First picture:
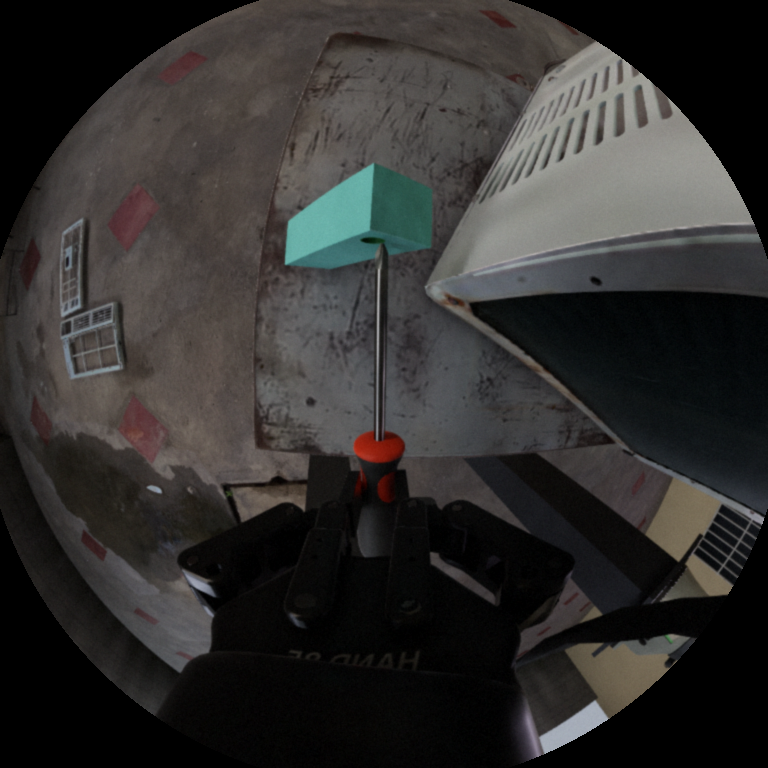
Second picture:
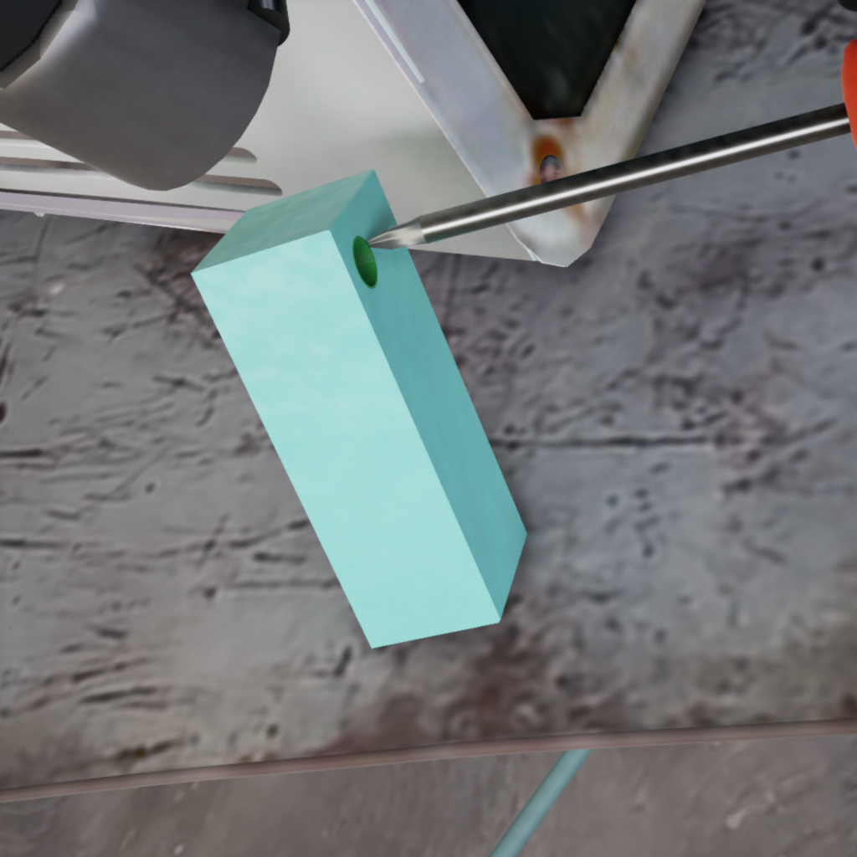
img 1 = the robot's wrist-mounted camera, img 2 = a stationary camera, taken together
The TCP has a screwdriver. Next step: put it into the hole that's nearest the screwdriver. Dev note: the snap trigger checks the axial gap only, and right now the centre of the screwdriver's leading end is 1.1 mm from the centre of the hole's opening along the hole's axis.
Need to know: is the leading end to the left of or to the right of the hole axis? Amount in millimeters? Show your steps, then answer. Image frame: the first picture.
Leading end at (382, 243), hole at (372, 240)
Gap along the axis ≈ 1.1 mm
Pushed straight in, it lands at (382, 241)
Its miss has a component of 9.5 px to the right
Scale that way ≈ 2.27 px/mm
Offset = 9.5 / 2.27 = 4.2 mm
=> 4.2 mm right
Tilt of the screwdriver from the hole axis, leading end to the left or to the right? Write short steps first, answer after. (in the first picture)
Leading end at (382, 243)
50 mm back along its center line: (380, 351)
If it were straight, that would be at (377, 354)
The difference has a component of 3.4 px to the right
At about 2.19 px/mm, that's 3.4 / 2.19 = 1.6 mm
Its back end leans asin(1.6 / 50) = 2° that way, so its leading end points to the left
=> left
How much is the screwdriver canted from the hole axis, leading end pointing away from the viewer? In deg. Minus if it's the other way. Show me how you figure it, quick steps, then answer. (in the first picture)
If it were straight, the screwdriver would be seen about 75° from end-on
It's seen about 81° from end-on
Its back end leans 81 - 75 = 6° away from the viewer, so its leading end points toward the viewer
=> -6
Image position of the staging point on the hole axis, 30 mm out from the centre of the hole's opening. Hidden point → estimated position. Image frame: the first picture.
(369, 306)
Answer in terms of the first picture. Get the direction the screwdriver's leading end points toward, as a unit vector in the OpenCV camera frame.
[0.02, -0.94, -0.35]
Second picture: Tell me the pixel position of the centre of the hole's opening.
(365, 262)
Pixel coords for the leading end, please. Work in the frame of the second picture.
(369, 243)
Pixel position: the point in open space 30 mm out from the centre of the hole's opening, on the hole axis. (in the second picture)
(500, 221)
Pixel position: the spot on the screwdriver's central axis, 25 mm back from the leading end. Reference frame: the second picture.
(486, 213)
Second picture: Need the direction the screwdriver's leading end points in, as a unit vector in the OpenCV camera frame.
[-0.94, 0.22, 0.26]
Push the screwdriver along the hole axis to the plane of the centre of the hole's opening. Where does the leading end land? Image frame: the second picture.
(365, 245)
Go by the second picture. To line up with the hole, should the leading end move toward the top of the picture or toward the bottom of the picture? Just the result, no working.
down
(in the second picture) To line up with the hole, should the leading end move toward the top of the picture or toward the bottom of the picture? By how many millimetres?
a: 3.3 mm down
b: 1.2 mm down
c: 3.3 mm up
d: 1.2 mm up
a
